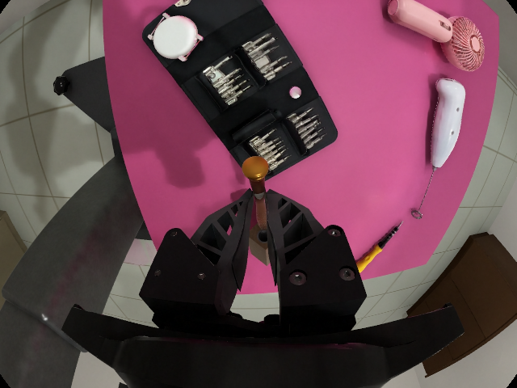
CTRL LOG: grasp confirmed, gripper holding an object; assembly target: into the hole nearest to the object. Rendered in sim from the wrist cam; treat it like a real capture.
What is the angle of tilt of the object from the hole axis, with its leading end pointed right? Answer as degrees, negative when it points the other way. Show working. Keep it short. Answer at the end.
Leading end at (263, 227)
50 mm back along its center line: (260, 203)
If it were straight, that would be at (261, 197)
The difference has a component of 1.8 px left
At about 1.44 px/mm, that's 1.8 / 1.44 = 1.2 mm
Its tail end leans asin(1.2 / 50) = 1° that way, so its leading end points right
So: 1

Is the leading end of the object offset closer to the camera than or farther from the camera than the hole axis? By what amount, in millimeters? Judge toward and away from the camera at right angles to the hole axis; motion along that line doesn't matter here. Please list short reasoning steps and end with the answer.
Leading end at (263, 227), hole at (264, 236)
Gap along the axis ≈ 9.2 mm
Pushed straight in, it lands at (264, 231)
Its miss has a component of 4.6 px farther from the camera
Scale that way ≈ 0.98 px/mm
Offset = 4.6 / 0.98 = 4.7 mm
So: farther, 4.7 mm

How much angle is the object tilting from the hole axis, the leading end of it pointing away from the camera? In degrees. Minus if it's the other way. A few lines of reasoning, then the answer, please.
Leading end at (263, 227)
50 mm back along its center line: (260, 203)
If it were straight, that would be at (261, 197)
The difference has a component of 5.9 px closer to the camera
At about 1.22 px/mm, that's 5.9 / 1.22 = 4.8 mm
Its tail end leans asin(4.8 / 50) = 6° that way, so its leading end points farther from the camera
So: 6

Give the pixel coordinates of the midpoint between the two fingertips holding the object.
(258, 187)

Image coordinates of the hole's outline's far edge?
(264, 230)

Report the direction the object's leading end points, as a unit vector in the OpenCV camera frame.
[0.07, 0.46, 0.88]
